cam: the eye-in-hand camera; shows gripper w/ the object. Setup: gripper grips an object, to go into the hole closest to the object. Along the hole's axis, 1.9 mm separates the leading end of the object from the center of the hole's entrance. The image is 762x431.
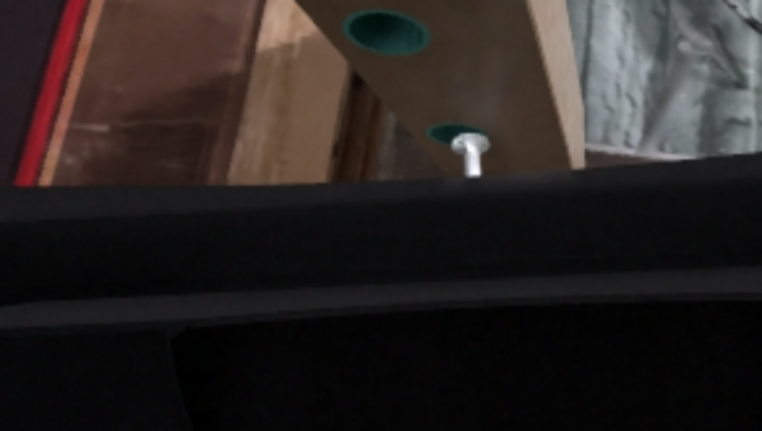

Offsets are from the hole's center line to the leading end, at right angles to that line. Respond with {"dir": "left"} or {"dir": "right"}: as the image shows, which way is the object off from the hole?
{"dir": "right"}
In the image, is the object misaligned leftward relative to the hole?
No
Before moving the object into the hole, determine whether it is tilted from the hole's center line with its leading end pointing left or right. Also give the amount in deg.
left, 7 degrees
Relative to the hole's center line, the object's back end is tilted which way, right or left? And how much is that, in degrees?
right, 7 degrees
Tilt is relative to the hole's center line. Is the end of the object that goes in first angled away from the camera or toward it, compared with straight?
away
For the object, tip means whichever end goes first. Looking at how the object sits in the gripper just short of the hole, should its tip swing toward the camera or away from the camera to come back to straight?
Its tip should swing 8° toward the camera.
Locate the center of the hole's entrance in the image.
(457, 135)
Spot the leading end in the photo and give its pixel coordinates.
(470, 142)
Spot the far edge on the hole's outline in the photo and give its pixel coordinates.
(456, 144)
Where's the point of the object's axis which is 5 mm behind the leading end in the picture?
(471, 158)
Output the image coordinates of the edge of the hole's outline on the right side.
(484, 137)
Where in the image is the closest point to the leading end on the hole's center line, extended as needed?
(456, 141)
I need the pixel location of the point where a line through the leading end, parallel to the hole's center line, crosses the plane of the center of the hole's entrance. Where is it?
(470, 135)
